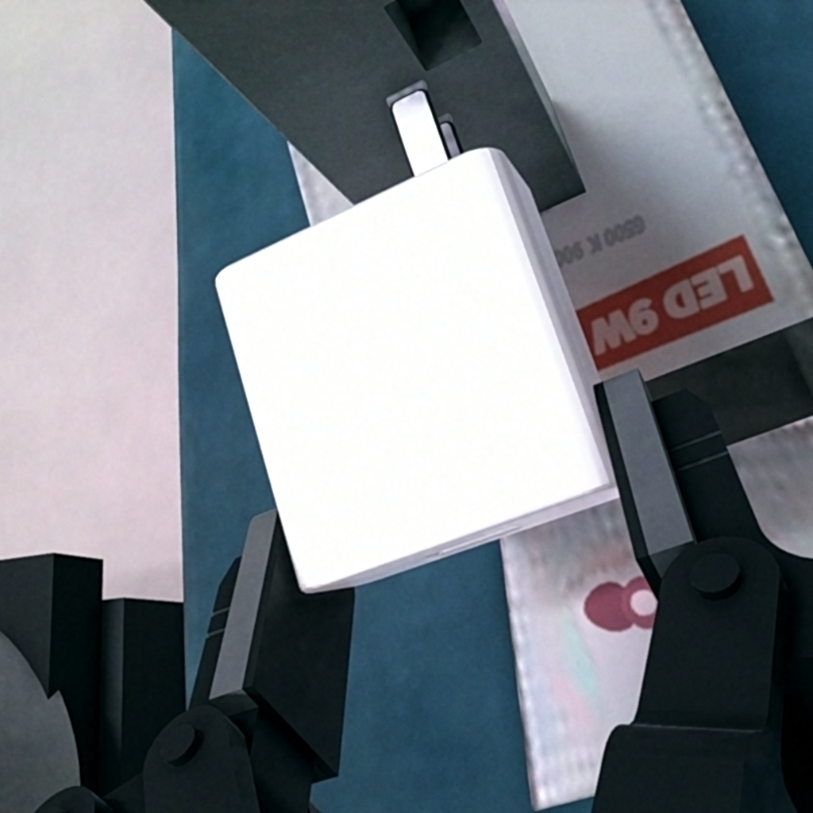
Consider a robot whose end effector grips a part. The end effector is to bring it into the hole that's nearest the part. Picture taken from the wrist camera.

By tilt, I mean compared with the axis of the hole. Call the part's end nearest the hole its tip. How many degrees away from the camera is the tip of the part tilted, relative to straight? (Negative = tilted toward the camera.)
-7°
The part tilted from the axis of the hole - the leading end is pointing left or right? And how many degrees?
left, 1 degree
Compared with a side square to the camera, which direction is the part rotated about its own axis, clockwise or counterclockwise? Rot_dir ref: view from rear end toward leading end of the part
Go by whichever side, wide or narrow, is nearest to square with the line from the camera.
counterclockwise
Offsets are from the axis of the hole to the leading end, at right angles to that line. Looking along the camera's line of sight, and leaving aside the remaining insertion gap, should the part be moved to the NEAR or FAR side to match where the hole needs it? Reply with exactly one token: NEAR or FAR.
NEAR
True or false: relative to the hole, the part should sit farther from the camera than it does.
False
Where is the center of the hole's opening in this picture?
(435, 25)
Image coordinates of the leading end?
(419, 106)
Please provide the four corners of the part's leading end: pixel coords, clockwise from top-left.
(384, 96), (422, 77), (451, 114), (416, 132)
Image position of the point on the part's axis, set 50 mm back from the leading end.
(518, 392)
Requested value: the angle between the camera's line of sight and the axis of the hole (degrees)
50 degrees
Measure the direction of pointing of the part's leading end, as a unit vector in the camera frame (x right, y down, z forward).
[-0.30, -0.93, 0.23]
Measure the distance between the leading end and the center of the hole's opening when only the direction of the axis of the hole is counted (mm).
12.4 mm
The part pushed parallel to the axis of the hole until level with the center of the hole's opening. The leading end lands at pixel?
(399, 46)
